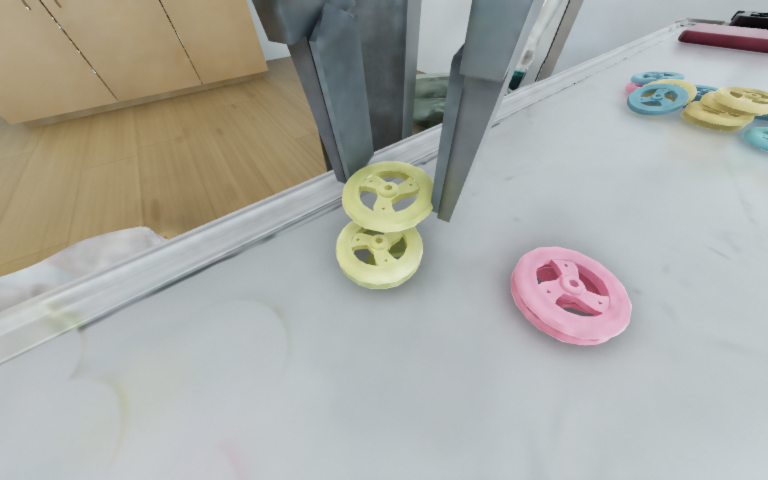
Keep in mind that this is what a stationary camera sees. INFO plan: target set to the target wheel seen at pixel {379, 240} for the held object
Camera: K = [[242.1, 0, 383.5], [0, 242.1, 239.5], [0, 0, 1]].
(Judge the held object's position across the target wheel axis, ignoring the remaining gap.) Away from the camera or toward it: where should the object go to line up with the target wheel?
Toward it
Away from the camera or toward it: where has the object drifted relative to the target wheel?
Away from it
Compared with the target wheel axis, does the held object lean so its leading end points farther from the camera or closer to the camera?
Farther
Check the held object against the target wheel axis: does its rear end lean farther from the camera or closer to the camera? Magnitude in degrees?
5° closer
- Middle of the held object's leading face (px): [388, 199]
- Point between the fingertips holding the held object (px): [398, 183]
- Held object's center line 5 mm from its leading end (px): [388, 187]
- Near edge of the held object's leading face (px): [390, 234]
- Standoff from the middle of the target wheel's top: 1.09 cm
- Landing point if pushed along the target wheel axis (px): [388, 222]
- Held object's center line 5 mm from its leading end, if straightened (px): [388, 186]
